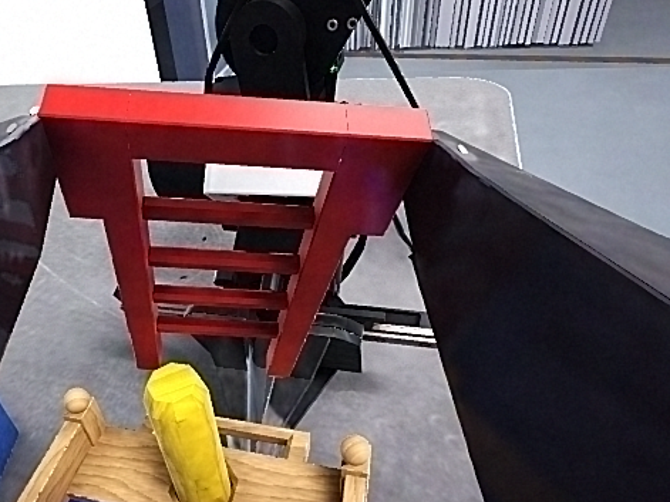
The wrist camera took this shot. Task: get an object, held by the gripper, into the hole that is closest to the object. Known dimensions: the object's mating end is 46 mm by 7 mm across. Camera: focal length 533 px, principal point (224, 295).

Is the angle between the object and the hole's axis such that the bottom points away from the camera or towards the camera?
away
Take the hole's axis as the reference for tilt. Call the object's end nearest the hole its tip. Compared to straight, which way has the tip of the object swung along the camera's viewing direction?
Away from the camera
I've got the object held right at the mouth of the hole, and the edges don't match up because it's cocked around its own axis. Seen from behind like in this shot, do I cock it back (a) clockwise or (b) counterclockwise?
a
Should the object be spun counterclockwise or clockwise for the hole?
Clockwise
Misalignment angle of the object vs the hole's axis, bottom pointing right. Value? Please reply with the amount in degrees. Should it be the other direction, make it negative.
-6.3
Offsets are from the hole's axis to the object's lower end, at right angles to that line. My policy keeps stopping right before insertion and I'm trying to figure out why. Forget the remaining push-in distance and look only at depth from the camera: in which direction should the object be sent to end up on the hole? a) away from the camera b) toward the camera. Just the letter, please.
a
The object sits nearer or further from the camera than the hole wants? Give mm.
Nearer, 3 mm.
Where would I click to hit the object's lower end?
(213, 368)
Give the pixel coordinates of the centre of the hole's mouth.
(221, 433)
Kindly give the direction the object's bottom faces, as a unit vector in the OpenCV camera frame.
[-0.05, 0.50, 0.87]
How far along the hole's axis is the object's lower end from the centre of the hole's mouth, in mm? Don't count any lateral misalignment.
38 mm
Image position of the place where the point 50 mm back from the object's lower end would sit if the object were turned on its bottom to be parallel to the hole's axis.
(185, 236)
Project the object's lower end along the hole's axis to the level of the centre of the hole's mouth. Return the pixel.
(228, 439)
